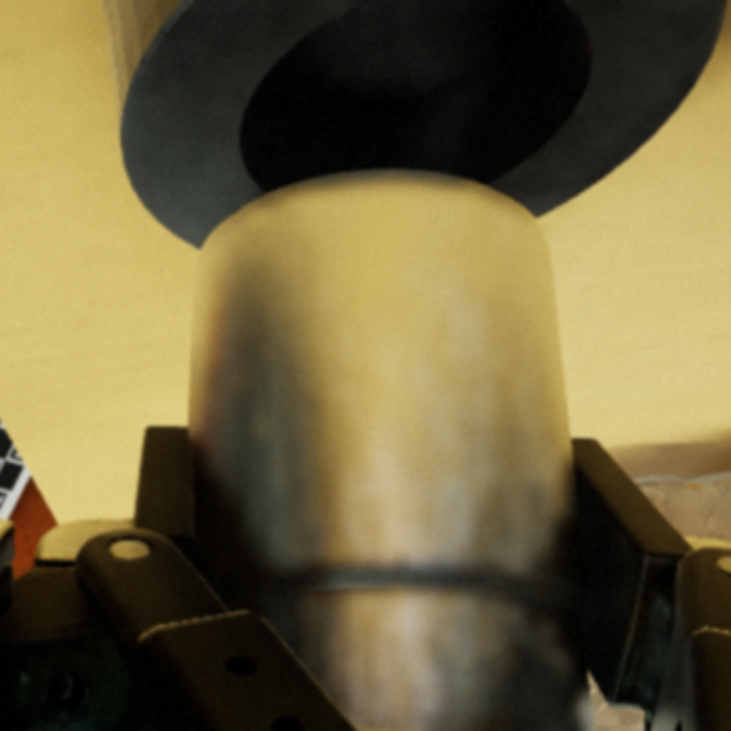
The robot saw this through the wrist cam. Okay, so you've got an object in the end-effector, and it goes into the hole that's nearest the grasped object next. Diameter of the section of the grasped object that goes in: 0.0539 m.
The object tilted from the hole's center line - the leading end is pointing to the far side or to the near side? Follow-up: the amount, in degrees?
Near side, 3 deg

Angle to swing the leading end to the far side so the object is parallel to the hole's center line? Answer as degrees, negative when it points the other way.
3

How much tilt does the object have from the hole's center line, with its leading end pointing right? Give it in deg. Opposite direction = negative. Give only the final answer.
10

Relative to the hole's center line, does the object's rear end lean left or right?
Left

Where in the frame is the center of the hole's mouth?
(411, 115)

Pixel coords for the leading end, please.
(365, 246)

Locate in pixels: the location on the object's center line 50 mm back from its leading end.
(376, 563)

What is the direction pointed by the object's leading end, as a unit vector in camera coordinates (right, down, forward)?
[0.03, -0.95, 0.30]

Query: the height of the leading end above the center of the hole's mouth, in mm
22.4 mm

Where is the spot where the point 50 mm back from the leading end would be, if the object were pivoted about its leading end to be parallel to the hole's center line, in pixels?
(435, 551)

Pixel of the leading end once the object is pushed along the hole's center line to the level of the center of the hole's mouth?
(339, 131)

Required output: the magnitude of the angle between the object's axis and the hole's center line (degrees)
10 deg
